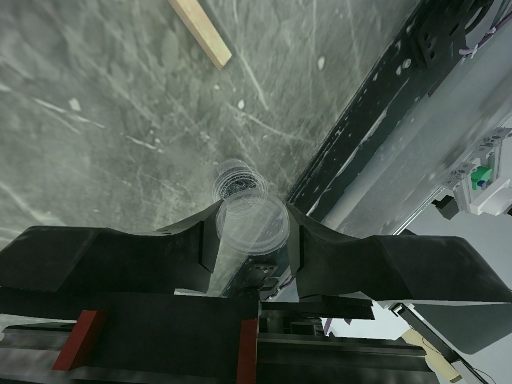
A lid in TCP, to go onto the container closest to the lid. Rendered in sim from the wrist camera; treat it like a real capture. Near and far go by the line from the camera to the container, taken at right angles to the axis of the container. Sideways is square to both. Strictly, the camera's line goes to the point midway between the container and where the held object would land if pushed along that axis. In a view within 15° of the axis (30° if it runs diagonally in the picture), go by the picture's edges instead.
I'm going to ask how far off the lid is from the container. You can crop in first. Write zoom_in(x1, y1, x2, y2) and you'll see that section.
zoom_in(190, 140, 330, 280)
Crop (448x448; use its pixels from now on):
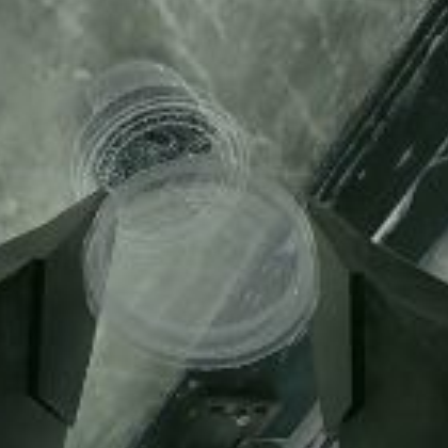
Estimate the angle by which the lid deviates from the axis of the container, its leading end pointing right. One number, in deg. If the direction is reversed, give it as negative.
20
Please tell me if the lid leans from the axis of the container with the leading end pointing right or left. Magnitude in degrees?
20° right
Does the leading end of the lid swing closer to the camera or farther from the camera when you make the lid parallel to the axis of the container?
closer
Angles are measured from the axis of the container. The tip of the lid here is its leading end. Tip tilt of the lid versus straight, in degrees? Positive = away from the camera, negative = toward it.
+11°
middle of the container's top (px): (168, 180)
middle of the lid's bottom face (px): (201, 256)
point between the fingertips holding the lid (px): (205, 189)
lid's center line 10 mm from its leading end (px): (199, 281)
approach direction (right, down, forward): [-0.35, -0.47, 0.81]
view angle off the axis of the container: 34°
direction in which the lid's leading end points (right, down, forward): [0.05, -0.47, 0.88]
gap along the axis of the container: 0.0396 m
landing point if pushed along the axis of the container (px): (162, 181)
